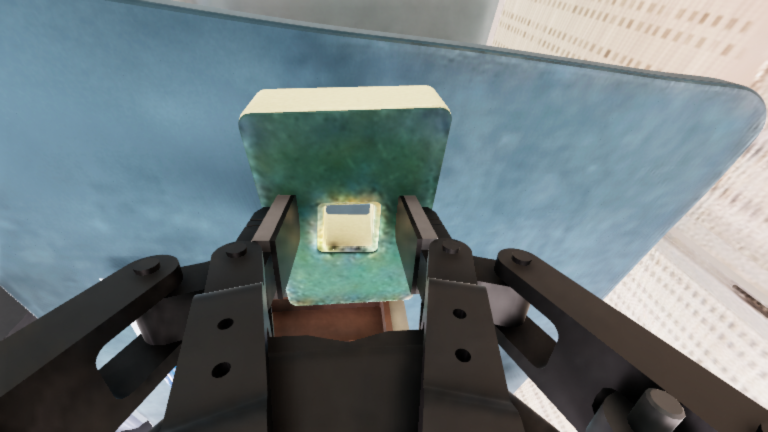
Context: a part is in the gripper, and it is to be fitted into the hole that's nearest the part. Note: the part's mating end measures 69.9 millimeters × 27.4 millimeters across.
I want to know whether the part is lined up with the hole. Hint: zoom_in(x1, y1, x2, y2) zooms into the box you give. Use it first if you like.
zoom_in(120, 0, 530, 410)
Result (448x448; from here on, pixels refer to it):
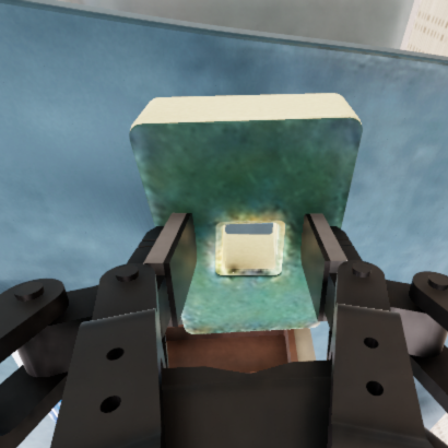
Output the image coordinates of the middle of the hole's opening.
(223, 347)
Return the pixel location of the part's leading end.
(253, 310)
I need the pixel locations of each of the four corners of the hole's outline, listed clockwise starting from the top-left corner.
(160, 327), (286, 321), (292, 369), (148, 378)
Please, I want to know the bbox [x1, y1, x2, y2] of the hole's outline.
[148, 321, 292, 378]
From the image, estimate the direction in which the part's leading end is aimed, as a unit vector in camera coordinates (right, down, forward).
[-0.05, 0.78, 0.63]
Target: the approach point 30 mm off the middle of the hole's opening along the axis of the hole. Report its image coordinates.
(220, 313)
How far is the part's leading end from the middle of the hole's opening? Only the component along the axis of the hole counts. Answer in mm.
17.1 mm
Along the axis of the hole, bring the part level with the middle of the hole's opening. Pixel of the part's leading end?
(253, 329)
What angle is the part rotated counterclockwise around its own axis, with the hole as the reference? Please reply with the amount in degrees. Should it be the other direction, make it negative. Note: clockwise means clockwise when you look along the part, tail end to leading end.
-1
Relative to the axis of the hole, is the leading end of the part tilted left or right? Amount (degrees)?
right, 1°
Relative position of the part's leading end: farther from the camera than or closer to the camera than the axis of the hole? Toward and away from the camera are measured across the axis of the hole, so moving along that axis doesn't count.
farther
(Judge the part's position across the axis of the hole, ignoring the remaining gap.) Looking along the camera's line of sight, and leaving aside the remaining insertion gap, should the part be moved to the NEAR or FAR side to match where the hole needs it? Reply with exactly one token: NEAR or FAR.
NEAR
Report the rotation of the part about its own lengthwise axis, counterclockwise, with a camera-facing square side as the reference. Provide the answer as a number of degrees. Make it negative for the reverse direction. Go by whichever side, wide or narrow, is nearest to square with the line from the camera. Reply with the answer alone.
-1
